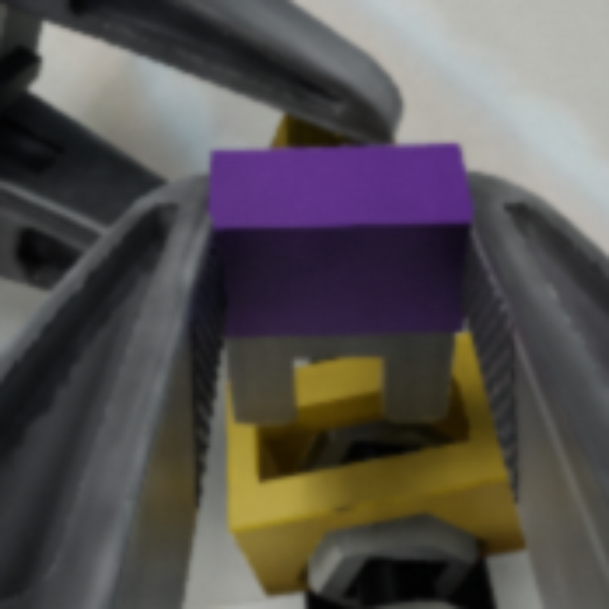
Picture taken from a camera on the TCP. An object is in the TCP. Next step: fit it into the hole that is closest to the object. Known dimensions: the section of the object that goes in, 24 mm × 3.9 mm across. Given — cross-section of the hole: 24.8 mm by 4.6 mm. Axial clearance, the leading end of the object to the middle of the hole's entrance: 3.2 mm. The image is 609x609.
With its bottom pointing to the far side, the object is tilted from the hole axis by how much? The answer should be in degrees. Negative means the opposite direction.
+5.0
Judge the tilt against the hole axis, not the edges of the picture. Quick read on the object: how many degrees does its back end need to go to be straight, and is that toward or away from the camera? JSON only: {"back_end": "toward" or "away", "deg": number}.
{"back_end": "away", "deg": 5.0}
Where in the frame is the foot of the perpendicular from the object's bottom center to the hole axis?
x=354, y=414
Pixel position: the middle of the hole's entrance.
x=359, y=428
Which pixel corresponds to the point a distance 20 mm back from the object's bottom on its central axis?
x=338, y=318
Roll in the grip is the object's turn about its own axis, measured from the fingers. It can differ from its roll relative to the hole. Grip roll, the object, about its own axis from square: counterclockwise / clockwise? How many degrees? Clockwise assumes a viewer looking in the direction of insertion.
2.1 degrees counterclockwise
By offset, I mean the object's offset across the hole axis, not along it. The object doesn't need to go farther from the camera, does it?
No, it doesn't.
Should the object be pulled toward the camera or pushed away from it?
pulled
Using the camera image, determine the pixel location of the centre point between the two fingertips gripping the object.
x=338, y=228
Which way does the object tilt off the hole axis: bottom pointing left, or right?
Left
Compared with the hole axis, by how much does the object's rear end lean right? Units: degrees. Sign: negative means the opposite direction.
+10.4
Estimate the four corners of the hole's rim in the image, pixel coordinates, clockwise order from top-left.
x=255, y=417, x=456, y=376, x=471, y=439, x=258, y=481
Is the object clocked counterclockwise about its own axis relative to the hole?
No
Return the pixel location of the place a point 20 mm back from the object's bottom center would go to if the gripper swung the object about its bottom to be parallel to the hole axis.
x=300, y=317
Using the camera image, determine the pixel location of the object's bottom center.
x=338, y=414
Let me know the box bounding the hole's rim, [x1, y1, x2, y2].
[255, 376, 471, 481]
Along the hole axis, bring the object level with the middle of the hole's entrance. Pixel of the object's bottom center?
x=344, y=428
